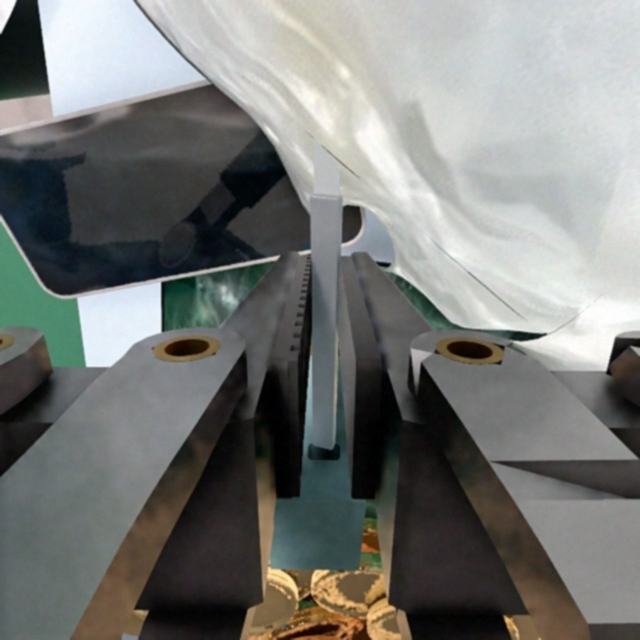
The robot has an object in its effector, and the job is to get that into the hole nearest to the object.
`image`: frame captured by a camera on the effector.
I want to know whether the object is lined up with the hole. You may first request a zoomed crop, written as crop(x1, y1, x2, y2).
crop(270, 370, 390, 490)
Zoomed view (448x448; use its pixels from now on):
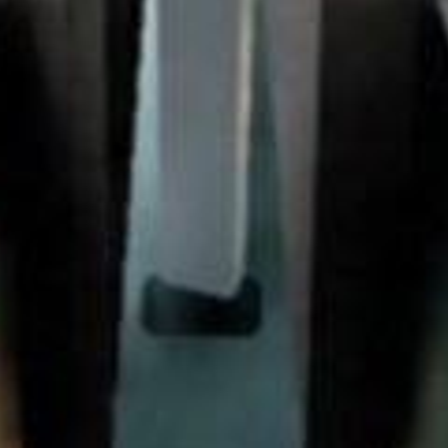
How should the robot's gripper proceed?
Twist the object 17° counterclockwise, as seen from its back end. Then push it straight in.
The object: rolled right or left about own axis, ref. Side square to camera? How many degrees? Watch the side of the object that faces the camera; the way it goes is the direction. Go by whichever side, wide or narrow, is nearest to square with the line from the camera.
left, 17°
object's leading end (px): (201, 279)
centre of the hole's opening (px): (201, 304)
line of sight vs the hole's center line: 42°
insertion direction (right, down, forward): [-0.01, 0.85, 0.52]
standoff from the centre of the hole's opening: 3.3 mm
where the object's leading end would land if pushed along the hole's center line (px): (200, 304)
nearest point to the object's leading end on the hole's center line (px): (201, 278)
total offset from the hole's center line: 0.1 mm
